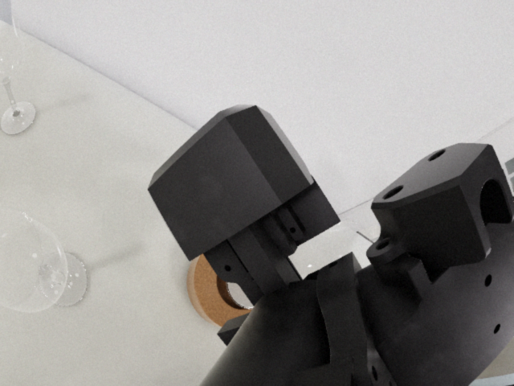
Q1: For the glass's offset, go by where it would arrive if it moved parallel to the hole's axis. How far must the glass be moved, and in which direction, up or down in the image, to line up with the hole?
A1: 2.8 mm up
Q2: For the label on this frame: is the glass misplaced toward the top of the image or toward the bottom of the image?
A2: Bottom
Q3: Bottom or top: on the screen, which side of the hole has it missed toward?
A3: bottom
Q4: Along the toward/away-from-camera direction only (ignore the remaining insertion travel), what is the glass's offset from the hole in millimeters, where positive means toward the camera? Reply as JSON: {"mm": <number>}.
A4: {"mm": -7.3}
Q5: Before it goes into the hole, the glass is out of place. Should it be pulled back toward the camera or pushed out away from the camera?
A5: Pulled back
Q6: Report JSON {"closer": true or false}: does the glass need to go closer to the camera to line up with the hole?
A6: {"closer": true}
